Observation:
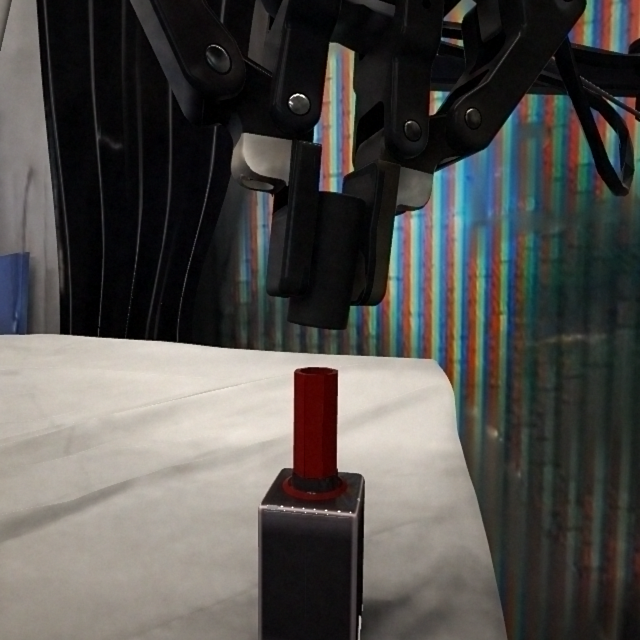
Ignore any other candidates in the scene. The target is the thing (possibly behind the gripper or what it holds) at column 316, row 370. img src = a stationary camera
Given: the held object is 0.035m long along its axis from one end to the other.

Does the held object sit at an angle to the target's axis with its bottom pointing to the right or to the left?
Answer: Left
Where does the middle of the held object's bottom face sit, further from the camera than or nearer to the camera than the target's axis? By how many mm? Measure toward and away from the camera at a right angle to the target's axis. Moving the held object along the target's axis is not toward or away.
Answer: 0 mm
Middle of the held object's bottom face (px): [316, 324]
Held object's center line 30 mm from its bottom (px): [332, 215]
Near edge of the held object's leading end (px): [316, 328]
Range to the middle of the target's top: 13.2 cm
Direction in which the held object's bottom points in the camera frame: [-0.15, 0.99, 0.09]
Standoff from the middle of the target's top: 13 mm
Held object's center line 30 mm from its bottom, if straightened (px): [316, 214]
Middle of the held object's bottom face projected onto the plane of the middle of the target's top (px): [316, 370]
